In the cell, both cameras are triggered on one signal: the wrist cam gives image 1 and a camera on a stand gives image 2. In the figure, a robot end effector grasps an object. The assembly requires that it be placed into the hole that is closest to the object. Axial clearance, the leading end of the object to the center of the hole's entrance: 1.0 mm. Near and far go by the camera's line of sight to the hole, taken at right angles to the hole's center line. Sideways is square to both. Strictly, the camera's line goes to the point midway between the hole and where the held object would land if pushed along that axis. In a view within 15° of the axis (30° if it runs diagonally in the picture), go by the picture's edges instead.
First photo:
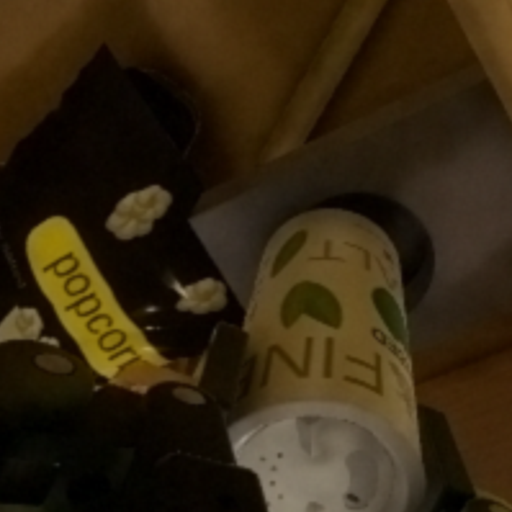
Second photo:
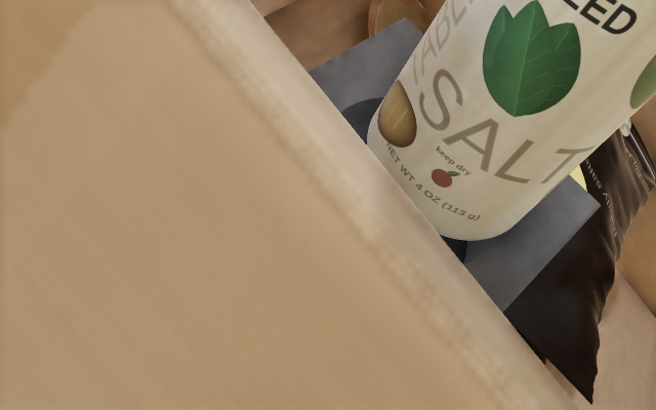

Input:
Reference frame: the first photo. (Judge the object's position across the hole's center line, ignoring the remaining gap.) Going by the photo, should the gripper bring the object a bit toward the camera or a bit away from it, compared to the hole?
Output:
A bit toward the camera, 1.3 mm.
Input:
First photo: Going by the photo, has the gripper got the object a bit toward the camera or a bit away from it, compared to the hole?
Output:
A bit away from the camera, 1.3 mm.
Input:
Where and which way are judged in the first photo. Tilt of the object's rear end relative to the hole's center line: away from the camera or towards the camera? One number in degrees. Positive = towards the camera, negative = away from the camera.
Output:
-0.7
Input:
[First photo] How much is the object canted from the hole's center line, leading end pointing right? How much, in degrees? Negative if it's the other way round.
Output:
0.9
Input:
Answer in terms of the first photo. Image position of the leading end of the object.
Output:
x=331, y=270
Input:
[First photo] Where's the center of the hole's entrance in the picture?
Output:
x=358, y=264
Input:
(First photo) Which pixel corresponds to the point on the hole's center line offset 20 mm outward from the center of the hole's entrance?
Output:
x=360, y=295
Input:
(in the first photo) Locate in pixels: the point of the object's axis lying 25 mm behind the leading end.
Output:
x=327, y=311
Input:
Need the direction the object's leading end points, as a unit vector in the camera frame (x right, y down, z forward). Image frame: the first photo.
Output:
[-0.03, -0.44, 0.90]
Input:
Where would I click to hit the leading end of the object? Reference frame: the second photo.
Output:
x=445, y=167
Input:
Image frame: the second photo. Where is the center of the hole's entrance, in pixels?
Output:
x=415, y=177
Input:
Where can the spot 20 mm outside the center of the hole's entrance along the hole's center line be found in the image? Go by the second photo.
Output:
x=456, y=125
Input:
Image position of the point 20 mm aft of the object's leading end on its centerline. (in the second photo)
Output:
x=489, y=113
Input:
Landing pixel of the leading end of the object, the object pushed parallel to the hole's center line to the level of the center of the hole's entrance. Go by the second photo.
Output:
x=443, y=169
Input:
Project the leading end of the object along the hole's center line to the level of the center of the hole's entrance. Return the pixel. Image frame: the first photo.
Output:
x=331, y=268
